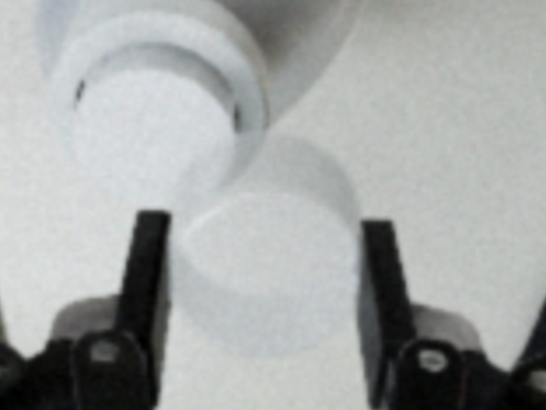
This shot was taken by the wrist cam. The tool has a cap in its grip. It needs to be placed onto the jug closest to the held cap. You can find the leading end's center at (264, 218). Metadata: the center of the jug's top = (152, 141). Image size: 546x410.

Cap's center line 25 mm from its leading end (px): (265, 275)
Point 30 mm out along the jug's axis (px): (138, 218)
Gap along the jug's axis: 13.6 mm
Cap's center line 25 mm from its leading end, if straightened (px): (266, 290)
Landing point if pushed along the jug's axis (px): (263, 184)
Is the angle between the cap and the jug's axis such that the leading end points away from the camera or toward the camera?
Away
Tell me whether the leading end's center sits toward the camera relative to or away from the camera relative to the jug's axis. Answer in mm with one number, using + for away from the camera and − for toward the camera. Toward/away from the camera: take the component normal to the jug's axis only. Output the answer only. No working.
9.7
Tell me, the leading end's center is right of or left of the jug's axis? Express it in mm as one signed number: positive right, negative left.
28.1
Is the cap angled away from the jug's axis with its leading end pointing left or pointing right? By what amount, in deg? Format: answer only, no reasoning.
Right, 1.5°
